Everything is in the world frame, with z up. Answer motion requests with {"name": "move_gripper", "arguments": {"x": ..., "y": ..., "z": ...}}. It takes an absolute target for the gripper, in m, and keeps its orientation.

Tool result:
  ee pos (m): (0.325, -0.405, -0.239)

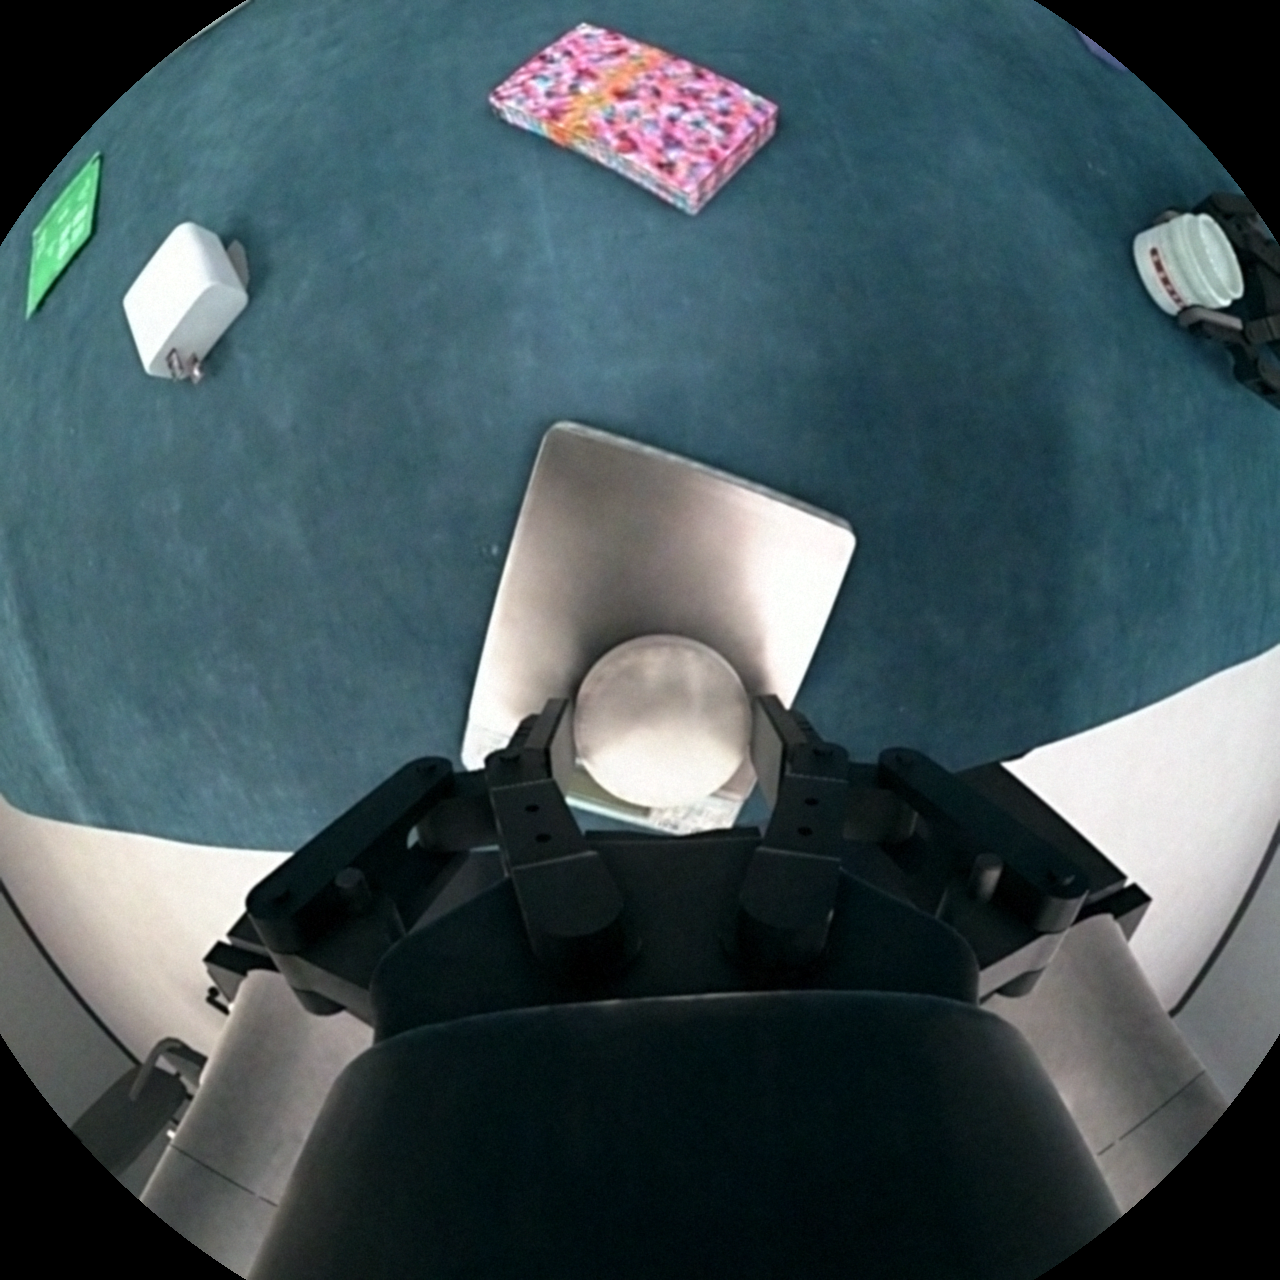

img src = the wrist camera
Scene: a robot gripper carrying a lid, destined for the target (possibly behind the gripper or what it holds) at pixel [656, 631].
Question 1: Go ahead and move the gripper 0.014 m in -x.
{"name": "move_gripper", "arguments": {"x": 0.311, "y": -0.405, "z": -0.239}}
